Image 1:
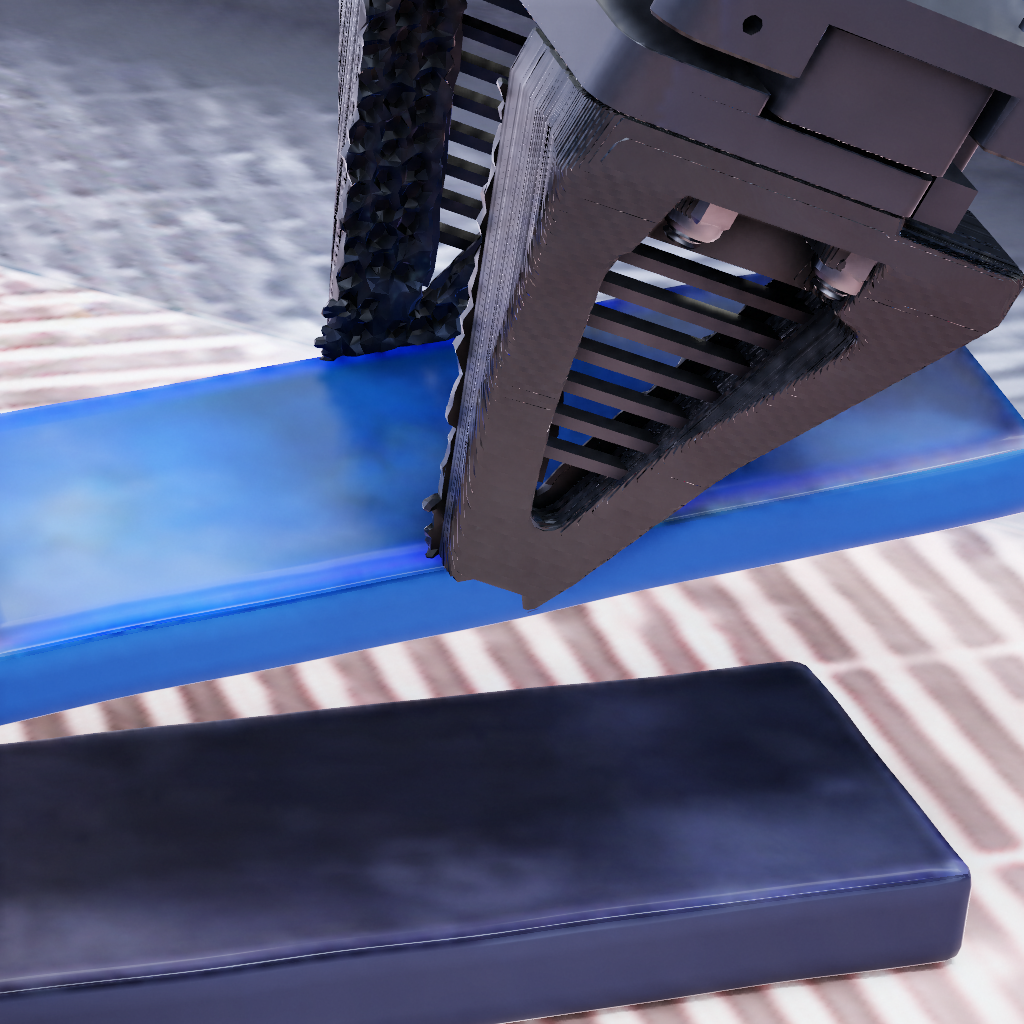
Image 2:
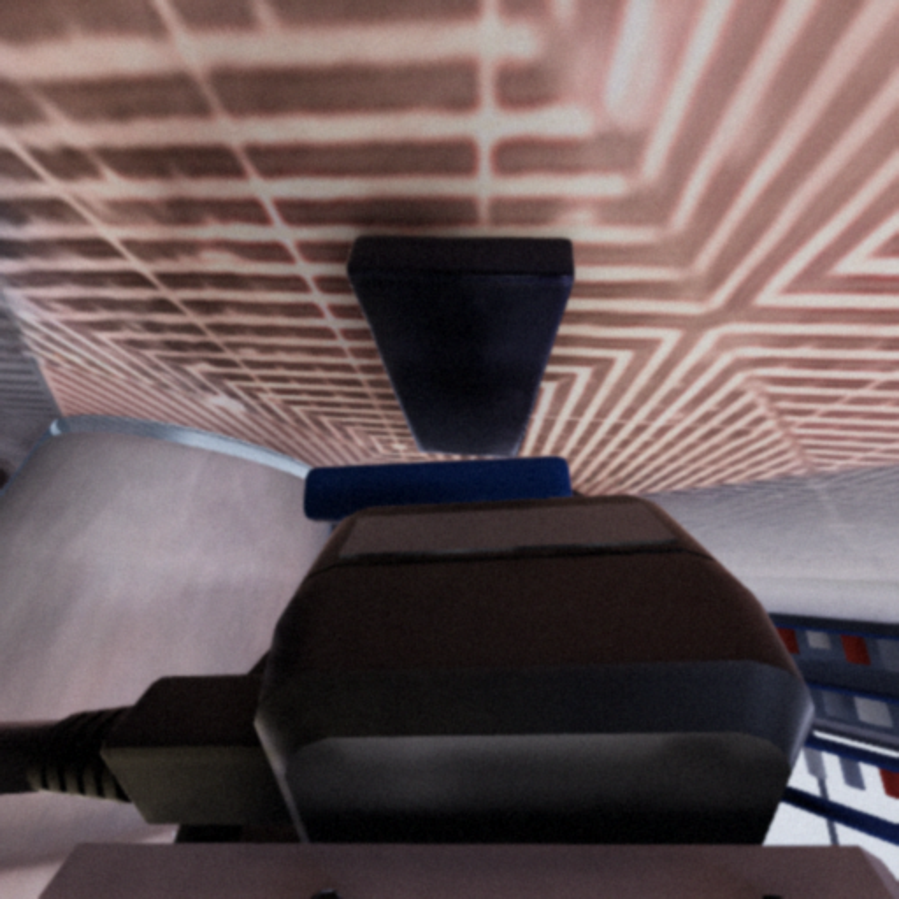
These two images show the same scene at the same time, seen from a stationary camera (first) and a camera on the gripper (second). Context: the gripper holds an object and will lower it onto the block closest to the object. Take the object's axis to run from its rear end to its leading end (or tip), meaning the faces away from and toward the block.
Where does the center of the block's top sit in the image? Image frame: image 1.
(419, 809)

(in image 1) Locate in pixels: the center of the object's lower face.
(467, 508)

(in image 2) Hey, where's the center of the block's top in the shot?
(463, 402)

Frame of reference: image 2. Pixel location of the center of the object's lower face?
(453, 498)

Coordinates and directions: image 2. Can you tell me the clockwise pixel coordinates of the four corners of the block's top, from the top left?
(341, 270), (577, 274), (517, 460), (418, 453)

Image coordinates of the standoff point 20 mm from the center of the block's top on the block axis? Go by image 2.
(460, 442)

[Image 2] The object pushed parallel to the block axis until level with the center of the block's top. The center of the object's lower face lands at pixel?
(462, 397)

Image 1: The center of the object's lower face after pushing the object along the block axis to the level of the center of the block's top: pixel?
(448, 804)

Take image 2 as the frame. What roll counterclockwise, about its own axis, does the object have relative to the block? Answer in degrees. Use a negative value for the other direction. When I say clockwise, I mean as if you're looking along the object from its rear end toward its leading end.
0

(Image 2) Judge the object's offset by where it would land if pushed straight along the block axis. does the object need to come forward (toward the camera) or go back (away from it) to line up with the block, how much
back, 4 mm

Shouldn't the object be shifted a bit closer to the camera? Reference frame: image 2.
No

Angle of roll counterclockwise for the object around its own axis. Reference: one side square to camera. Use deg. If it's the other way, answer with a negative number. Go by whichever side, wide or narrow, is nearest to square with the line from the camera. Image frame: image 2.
3

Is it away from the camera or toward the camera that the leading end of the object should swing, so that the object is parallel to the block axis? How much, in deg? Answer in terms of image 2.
Away, 7 deg

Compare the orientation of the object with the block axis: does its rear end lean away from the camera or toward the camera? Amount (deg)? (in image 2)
Away, 7 deg

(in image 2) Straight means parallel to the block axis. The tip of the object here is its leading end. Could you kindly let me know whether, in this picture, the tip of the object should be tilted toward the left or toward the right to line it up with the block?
The tip should be tilted toward the right.

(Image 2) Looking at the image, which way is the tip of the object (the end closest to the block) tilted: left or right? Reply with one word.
left

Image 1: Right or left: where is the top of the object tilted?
left

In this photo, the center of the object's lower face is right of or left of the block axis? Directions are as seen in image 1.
Right

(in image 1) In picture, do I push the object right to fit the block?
No
